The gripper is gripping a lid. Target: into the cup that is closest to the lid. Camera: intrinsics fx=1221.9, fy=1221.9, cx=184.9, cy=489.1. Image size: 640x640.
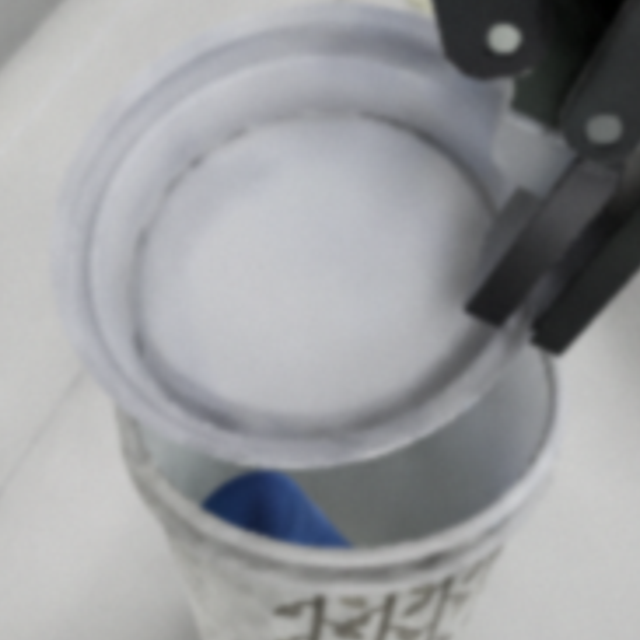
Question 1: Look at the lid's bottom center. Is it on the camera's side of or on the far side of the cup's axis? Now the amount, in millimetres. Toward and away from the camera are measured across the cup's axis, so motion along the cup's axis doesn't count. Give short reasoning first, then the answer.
Bottom at x=311, y=273, cup at x=336, y=373
Gap along the axis ≈ 18.9 mm
Pushed straight in, it lands at x=310, y=343
Its miss has a component of 29.7 px away from the camera
Scale that way ≈ 3.62 px/mm
Offset = 29.7 / 3.62 = 8.2 mm
Final answer: Far side, 8.2 mm
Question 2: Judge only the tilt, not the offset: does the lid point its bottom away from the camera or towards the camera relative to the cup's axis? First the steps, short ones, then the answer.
Bottom at x=311, y=273
20 mm back along its center line: x=298, y=220
If it were straight, that would be at x=312, y=190
The difference has a component of 24.6 px towards the camera
At about 3.68 px/mm, that's 24.6 / 3.68 = 6.7 mm
Its rear end leans asin(6.7 / 20) = 20° that way, so its bottom points away from the camera
Final answer: Away
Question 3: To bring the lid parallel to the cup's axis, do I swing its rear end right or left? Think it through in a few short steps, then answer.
Bottom at x=311, y=273
20 mm back along its center line: x=298, y=220
If it were straight, that would be at x=312, y=190
The difference has a component of 12.4 px left
At about 5.66 px/mm, that's 12.4 / 5.66 = 2.2 mm
Its rear end leans asin(2.2 / 20) = 6° that way, so its bottom points right
Final answer: Right
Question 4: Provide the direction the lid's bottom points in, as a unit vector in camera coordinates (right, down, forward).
[0.20, 0.31, 0.93]
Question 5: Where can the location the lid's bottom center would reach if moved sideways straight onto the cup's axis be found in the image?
x=339, y=304
